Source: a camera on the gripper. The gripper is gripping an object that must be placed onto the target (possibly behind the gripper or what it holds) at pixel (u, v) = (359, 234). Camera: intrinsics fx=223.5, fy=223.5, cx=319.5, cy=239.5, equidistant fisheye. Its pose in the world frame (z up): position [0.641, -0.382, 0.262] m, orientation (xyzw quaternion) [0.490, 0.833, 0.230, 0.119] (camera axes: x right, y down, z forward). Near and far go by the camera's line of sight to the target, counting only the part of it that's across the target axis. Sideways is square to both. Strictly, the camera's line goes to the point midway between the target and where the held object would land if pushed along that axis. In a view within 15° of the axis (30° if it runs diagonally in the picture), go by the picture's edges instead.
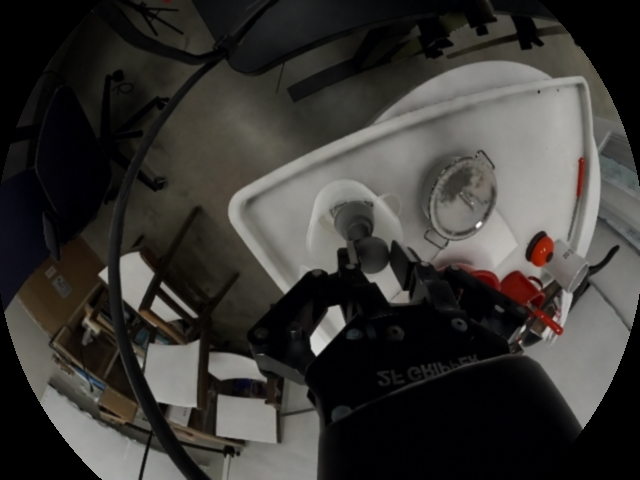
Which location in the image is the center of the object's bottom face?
(370, 254)

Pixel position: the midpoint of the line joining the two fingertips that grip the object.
(372, 252)

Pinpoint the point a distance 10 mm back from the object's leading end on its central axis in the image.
(373, 259)

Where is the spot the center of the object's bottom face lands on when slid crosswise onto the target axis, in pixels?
(364, 249)

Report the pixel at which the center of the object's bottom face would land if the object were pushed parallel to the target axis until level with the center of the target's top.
(364, 238)

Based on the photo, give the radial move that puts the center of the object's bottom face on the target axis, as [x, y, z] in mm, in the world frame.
[-1.1, -6.7, 0.0]

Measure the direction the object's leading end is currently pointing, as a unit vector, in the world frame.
[0.09, 0.10, -0.99]

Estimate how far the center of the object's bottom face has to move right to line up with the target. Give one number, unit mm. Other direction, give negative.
-3.1

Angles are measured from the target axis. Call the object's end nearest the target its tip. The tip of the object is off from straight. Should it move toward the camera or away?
toward

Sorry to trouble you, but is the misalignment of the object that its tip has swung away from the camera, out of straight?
Yes

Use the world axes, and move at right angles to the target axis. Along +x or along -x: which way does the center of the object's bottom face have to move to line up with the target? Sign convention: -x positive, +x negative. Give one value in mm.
1.1

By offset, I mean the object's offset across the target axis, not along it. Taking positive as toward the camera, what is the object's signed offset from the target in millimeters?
-6.1 mm

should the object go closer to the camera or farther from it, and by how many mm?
closer to the camera, 6.1 mm

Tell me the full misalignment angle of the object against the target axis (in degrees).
8
